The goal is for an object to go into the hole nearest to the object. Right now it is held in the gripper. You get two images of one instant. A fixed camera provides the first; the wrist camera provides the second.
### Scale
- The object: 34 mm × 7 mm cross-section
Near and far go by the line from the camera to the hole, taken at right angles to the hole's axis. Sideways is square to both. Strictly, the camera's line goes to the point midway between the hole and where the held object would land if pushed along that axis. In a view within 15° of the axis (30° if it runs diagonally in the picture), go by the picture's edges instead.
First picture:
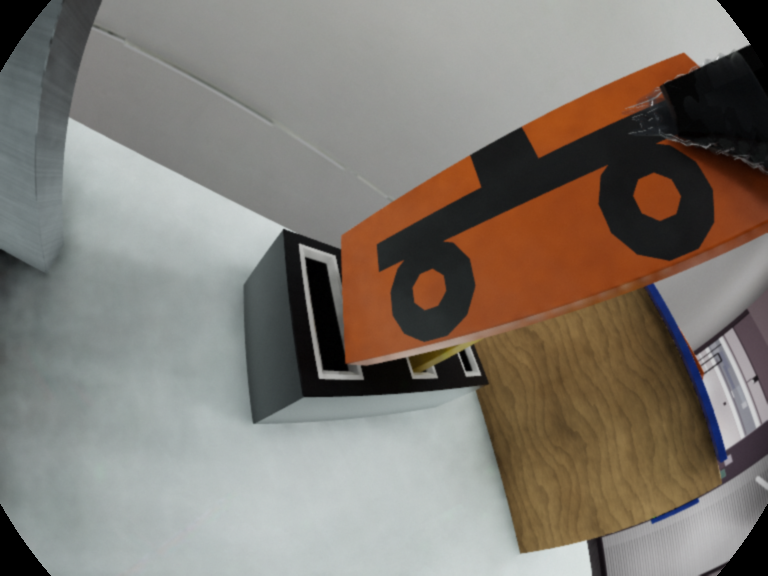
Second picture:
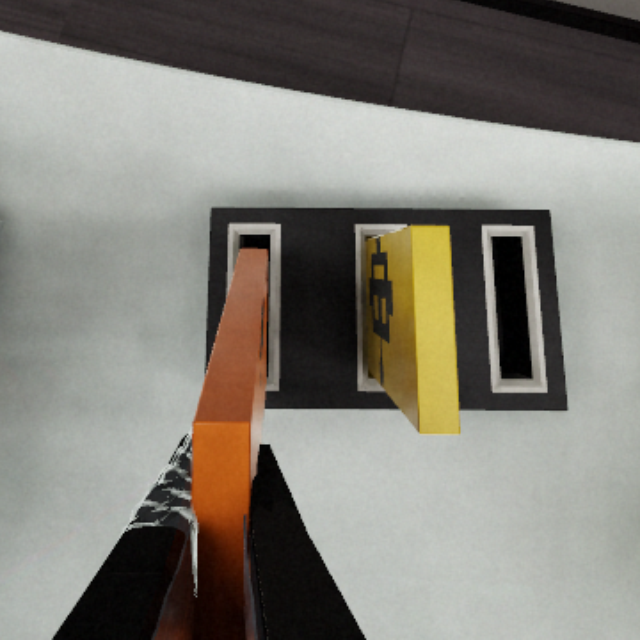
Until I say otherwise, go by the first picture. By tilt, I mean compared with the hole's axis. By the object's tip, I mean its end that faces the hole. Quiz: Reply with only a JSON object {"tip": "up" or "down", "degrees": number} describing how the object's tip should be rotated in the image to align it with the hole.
{"tip": "down", "degrees": 10.7}

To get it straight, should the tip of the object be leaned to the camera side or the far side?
Lean it 8.8° to the camera side.

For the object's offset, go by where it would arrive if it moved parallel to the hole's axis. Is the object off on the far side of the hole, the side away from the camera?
No

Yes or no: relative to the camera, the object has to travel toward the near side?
No

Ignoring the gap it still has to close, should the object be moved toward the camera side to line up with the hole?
No

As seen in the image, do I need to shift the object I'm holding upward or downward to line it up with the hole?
upward

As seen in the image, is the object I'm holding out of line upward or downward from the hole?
downward
